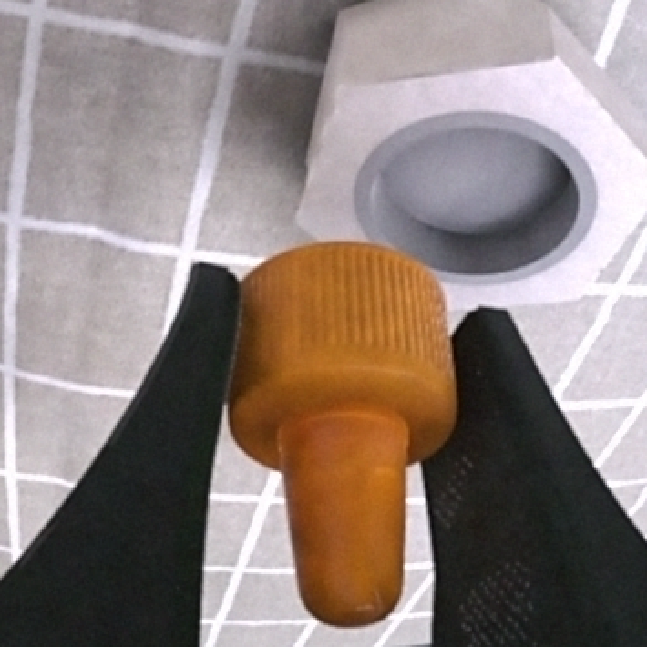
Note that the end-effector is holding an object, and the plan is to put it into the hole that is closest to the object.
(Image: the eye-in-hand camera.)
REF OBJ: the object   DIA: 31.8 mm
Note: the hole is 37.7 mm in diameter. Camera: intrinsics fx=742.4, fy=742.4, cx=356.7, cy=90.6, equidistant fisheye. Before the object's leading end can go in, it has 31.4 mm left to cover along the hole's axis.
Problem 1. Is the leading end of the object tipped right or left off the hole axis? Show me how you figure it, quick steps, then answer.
Leading end at [337, 317]
30 mm back along its center line: [347, 501]
If it were straight, that would be at [299, 506]
The difference has a component of 47.9 px right
At about 8.33 px/mm, that's 47.9 / 8.33 = 5.8 mm
Its tail end leans asin(5.8 / 30) = 11° that way, so its leading end points left
So: left

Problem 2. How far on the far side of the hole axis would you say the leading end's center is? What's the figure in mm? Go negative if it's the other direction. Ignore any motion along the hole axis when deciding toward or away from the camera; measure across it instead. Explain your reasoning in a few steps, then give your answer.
Leading end at [337, 317], hole at [475, 208]
Gap along the axis ≈ 31.4 mm
Pushed straight in, it lands at [365, 172]
Its miss has a component of 24.4 px toward the camera
Scale that way ≈ 4.07 px/mm
Offset = 24.4 / 4.07 = 6.0 mm
So: -6.0

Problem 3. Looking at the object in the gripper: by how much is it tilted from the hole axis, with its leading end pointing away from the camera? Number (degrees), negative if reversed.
+5

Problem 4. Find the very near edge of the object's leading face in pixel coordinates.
[336, 237]

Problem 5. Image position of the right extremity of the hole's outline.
[577, 217]

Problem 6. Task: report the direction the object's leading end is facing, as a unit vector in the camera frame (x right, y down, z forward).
[-0.06, -0.52, 0.85]
